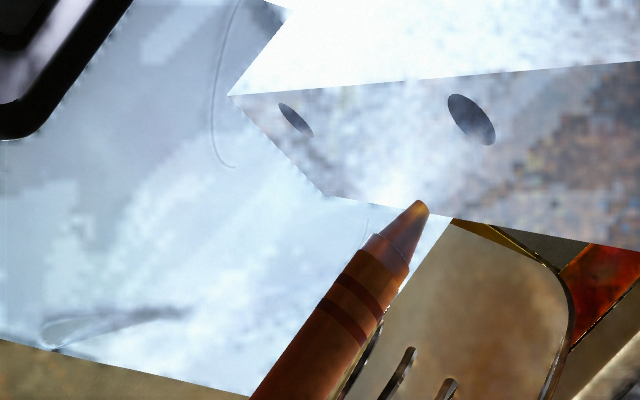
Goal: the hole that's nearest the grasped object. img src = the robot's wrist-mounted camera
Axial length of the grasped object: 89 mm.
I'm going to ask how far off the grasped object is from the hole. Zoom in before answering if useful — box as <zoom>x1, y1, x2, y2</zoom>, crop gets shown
<zoom>250, 10, 640, 400</zoom>
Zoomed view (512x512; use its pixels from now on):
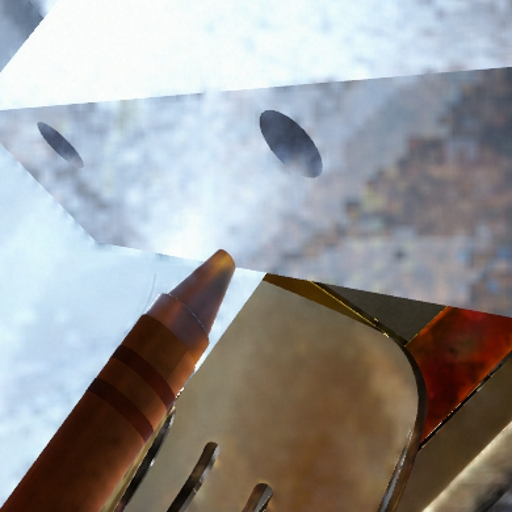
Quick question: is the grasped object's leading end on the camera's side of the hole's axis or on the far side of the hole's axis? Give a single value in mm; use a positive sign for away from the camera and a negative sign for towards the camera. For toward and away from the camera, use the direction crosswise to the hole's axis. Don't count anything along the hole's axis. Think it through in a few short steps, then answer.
Leading end at (228, 257), hole at (291, 145)
Gap along the axis ≈ 19.7 mm
Pushed straight in, it lands at (294, 147)
Its miss has a component of 0.2 px away from the camera
Scale that way ≈ 3.94 px/mm
Offset = 0.2 / 3.94 = 0.1 mm
=> 0.1
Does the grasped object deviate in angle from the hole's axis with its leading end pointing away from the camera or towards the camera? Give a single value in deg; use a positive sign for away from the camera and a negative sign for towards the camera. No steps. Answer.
5
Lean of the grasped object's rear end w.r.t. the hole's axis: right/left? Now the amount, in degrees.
Left, 3°
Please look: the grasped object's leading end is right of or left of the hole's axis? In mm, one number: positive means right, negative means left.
0.6
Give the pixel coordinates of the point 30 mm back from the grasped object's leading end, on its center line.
(98, 444)
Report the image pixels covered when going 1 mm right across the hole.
7.1
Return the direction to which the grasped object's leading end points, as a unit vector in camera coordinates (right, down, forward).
[0.58, -0.73, 0.36]
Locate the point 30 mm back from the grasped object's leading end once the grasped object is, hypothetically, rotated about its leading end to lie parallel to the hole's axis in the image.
(109, 455)
